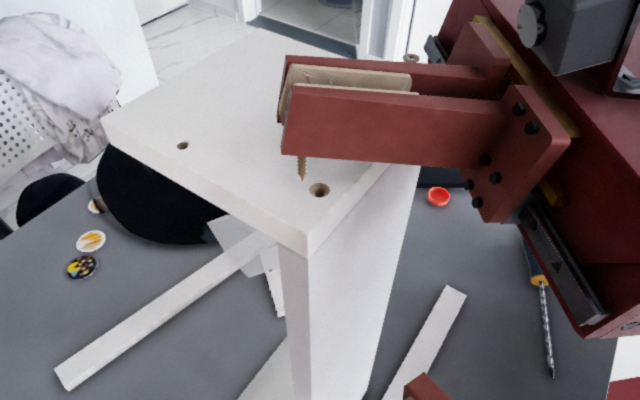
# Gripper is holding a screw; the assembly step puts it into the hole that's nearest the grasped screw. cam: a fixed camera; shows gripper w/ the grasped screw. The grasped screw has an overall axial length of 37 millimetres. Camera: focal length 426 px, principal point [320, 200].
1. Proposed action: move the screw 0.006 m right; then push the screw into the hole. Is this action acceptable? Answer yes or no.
Yes. It's already straight, so go ahead.
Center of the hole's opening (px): [319, 190]
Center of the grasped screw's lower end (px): [302, 181]
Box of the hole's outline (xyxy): [310, 183, 328, 196]
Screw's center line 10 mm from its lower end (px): [301, 161]
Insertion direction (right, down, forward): [-0.01, 0.68, 0.73]
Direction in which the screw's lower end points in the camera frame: [-0.01, 0.68, 0.73]
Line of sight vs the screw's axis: 46°
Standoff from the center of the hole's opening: 0.005 m
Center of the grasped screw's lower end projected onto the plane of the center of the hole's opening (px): [302, 190]
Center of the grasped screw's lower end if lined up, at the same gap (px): [319, 181]
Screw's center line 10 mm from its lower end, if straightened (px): [301, 161]
